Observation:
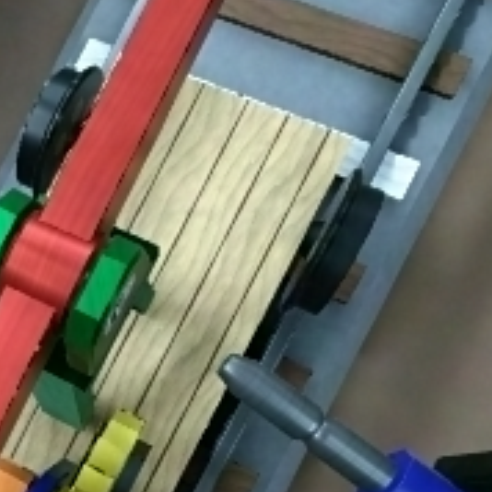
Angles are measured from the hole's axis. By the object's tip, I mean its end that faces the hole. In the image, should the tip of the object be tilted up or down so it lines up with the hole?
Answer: down
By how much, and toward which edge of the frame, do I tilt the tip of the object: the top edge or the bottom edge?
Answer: 11.4° toward the bottom edge
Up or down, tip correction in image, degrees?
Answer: Down 11.4°
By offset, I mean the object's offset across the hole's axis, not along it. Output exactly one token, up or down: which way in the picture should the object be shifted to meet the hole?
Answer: up
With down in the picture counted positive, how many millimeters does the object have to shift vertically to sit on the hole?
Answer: -1.2 mm
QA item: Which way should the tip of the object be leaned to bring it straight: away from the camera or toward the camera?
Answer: The tip should be leaned 8.1° away from the camera.
